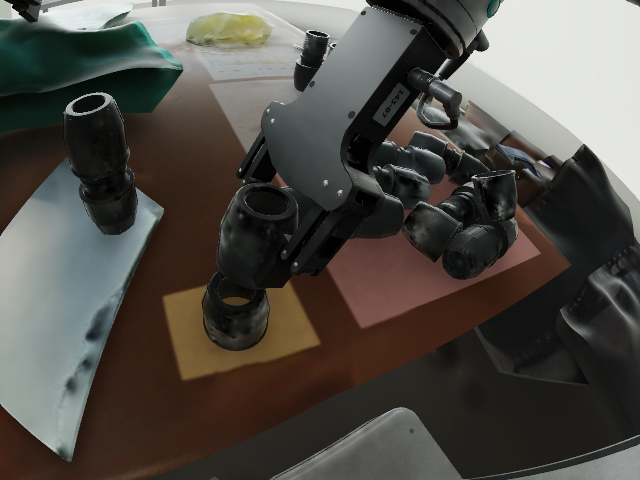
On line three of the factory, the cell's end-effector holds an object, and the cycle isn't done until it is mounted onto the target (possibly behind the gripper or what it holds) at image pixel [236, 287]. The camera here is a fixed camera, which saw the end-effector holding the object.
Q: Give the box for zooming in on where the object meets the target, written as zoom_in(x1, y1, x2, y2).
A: zoom_in(140, 170, 350, 380)
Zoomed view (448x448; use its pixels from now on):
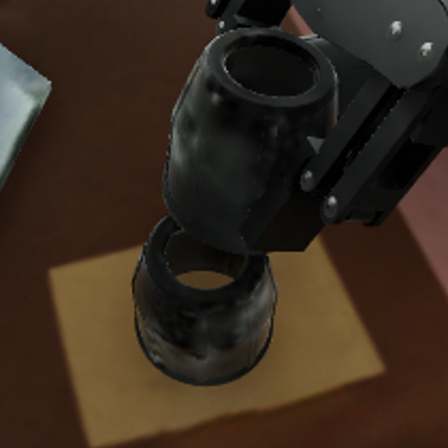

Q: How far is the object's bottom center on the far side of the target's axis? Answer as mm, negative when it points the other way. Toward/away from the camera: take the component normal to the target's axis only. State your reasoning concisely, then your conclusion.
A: Bottom at [242, 191], target at [205, 251]
Gap along the axis ≈ 6.3 mm
Pushed straight on, it lands at [240, 203]
Its miss has a component of 50.4 px further from the camera
Scale that way ≈ 2.9 px/mm
Offset = 50.4 / 2.9 = 17.4 mm
So: +17.4

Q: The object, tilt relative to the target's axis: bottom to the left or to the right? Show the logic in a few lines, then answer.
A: Bottom at [242, 191]
30 mm back along its center line: [259, 113]
If it were straight, that would be at [250, 121]
The difference has a component of 8.8 px to the right
At about 3.86 px/mm, that's 8.8 / 3.86 = 2.3 mm
Its top leans asin(2.3 / 30) = 4° that way, so its bottom points to the left
So: left

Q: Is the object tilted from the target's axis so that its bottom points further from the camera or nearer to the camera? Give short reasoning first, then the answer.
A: If it were straight, the object would be seen about 37° from end-on
It's seen about 44° from end-on
Its top leans 44 - 37 = 7° further from the camera, so its bottom points nearer to the camera
So: nearer

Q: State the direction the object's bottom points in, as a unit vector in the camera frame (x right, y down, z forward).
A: [-0.29, 0.71, 0.64]
